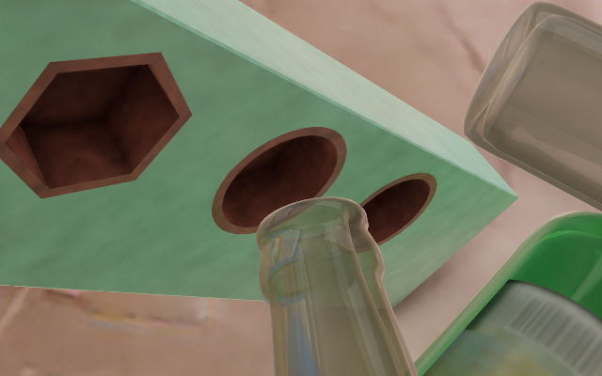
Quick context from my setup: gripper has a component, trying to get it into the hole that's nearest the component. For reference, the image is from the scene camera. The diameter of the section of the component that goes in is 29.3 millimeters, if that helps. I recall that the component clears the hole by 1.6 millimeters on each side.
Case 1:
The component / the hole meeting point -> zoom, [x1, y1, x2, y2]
[120, 66, 430, 376]
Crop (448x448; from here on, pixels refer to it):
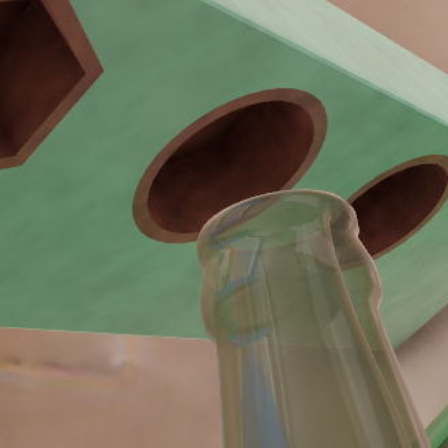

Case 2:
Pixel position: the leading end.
[273, 222]

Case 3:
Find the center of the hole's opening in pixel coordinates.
[233, 170]

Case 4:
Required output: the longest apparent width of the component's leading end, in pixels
158

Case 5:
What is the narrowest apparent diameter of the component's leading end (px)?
62

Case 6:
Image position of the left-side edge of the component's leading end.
[199, 243]

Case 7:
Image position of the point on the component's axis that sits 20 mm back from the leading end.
[298, 335]

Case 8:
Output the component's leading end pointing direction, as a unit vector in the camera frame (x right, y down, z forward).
[-0.19, -0.88, 0.43]

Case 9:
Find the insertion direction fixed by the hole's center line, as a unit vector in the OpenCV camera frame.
[-0.49, -0.72, 0.49]

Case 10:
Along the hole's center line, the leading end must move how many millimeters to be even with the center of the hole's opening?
12 mm

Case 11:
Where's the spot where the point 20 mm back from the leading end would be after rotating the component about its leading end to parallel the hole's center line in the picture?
[337, 316]

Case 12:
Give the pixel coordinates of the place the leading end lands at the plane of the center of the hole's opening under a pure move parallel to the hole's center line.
[237, 169]

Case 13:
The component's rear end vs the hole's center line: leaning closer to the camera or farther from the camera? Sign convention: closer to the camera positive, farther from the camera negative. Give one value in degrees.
-2

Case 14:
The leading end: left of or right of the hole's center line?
Right

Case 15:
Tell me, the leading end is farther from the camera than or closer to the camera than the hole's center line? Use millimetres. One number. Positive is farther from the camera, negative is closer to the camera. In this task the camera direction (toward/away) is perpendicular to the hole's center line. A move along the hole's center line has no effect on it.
1

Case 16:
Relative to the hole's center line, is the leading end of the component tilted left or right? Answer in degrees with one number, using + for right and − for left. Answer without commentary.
20

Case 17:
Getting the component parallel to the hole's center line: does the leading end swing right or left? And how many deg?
20° left
